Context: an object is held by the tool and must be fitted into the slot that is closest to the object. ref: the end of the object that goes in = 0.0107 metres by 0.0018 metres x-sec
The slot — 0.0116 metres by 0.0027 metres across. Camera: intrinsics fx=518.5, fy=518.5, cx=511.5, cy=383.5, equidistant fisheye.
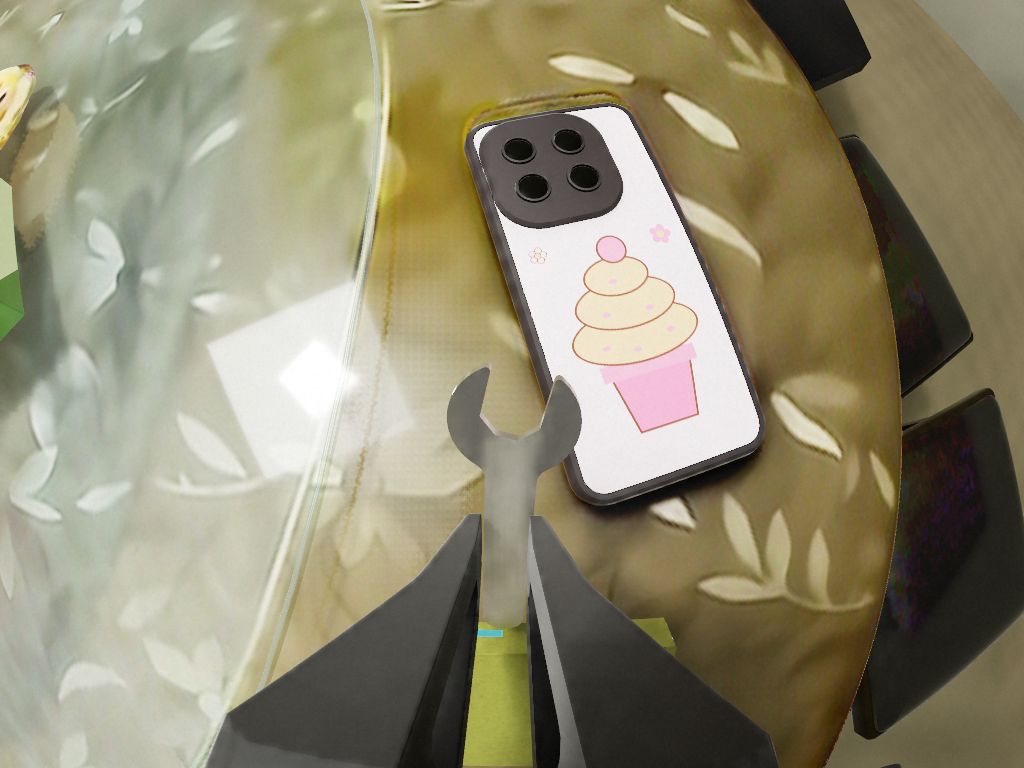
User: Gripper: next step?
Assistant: Tilt the object's rear end 15.5° farther from the camera, pivoting on its leading end. Roll it 4.0° counterclockwise, as seen from its rear end. Shift the object 6.2 mm left and 3.2 mm farther from the camera. Then slide it straight in.
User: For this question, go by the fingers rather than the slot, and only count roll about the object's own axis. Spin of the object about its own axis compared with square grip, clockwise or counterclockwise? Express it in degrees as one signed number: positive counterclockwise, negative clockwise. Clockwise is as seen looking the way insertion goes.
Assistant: -2.6
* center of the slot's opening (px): [480, 633]
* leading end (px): [502, 625]
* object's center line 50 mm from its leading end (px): [509, 489]
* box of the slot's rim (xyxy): [459, 629, 500, 636]
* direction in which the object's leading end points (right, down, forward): [-0.04, 0.87, 0.48]
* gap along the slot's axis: 5.6 mm
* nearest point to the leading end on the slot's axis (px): [480, 618]
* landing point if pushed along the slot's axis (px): [502, 640]
